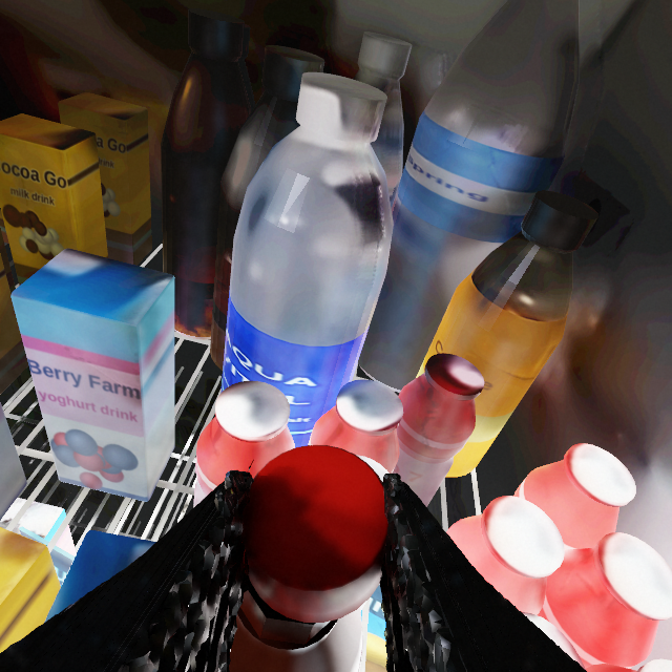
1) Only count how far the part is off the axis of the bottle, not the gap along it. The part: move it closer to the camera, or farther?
Closer
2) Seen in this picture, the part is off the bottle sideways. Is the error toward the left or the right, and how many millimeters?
Toward the right, 2.5 mm
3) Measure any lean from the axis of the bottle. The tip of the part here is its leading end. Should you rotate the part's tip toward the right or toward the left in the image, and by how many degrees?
Toward the left, 8.2°
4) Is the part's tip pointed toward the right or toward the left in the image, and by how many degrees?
Toward the right, 8.2°
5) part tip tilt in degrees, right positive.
8.2
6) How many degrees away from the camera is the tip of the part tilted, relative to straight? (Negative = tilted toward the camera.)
8.9°
